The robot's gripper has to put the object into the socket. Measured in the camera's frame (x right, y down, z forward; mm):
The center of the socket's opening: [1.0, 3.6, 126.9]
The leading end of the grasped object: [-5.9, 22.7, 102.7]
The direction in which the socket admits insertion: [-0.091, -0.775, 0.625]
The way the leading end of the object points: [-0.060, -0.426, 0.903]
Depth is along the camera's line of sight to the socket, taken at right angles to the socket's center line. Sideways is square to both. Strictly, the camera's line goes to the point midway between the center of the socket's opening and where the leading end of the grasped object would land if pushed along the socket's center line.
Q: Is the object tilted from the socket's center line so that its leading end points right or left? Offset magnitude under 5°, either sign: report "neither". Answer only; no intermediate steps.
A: neither
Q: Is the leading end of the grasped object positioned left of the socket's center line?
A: yes
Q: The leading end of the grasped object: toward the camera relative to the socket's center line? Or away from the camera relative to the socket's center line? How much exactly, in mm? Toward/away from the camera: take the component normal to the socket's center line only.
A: 7.2 mm toward
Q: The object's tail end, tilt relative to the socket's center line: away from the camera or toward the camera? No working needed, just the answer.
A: toward
